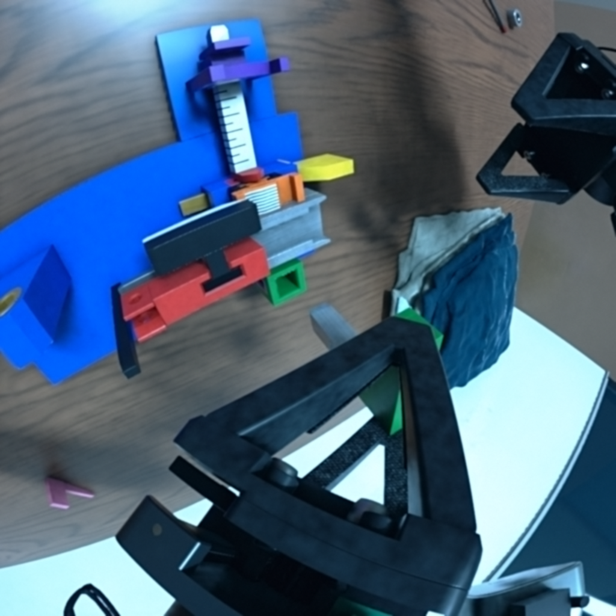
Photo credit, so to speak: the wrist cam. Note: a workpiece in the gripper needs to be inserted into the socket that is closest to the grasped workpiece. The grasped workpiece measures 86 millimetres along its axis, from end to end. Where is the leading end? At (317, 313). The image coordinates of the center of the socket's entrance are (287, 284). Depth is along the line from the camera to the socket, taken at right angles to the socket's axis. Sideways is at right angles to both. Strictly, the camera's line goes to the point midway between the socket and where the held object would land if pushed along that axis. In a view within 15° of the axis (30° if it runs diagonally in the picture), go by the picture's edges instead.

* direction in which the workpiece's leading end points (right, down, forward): [-0.46, -0.55, 0.70]
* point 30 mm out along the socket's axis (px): (313, 307)
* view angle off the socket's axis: 43°
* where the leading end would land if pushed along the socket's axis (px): (294, 292)
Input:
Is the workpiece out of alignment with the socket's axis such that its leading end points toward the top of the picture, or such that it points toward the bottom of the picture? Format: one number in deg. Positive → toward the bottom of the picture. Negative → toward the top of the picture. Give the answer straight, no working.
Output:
-5
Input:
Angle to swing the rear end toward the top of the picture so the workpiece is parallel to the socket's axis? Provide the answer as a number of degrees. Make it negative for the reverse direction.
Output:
5
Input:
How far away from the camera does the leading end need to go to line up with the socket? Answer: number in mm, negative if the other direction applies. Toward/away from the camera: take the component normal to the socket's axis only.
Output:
-9.2
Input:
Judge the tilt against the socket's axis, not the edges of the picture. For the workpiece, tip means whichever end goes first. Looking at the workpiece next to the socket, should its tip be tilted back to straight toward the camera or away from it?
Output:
Its tip should be tilted back toward the camera.
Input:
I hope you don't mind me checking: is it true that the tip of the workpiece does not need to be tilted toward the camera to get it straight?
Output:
No
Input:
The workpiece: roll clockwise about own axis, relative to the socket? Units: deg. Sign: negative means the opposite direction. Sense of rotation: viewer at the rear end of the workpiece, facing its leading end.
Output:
0
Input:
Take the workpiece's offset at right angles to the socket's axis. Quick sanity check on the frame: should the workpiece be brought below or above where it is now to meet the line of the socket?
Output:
Above
